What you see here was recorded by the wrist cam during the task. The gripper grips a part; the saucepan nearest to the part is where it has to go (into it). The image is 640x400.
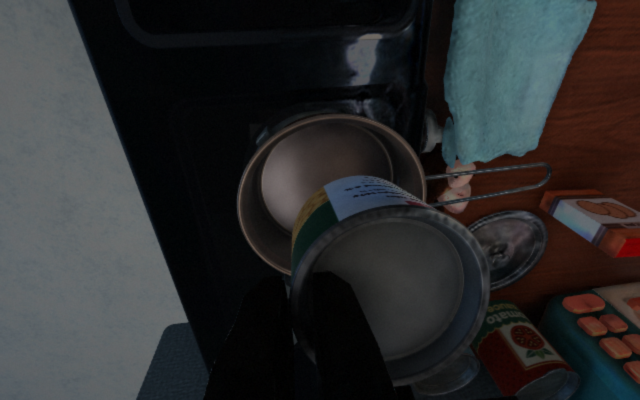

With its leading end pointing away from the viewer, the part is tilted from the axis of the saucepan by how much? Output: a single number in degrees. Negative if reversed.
14
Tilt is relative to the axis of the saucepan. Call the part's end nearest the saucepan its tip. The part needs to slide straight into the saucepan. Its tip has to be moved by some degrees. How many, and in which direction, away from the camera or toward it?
14 degrees, toward the camera.
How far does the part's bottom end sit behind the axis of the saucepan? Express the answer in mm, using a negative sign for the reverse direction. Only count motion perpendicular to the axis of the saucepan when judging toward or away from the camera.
14
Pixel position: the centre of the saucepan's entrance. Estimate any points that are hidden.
(333, 209)
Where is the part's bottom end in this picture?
(358, 239)
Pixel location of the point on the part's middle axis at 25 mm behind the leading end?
(370, 262)
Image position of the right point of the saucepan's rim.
(419, 181)
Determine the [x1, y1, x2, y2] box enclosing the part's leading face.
[291, 175, 421, 298]
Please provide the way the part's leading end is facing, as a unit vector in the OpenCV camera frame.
[-0.08, -0.25, 0.96]
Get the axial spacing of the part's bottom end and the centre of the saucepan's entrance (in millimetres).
12
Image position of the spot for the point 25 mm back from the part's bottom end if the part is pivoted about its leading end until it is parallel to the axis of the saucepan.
(370, 274)
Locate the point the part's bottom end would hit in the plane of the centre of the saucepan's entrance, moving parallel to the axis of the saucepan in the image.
(353, 226)
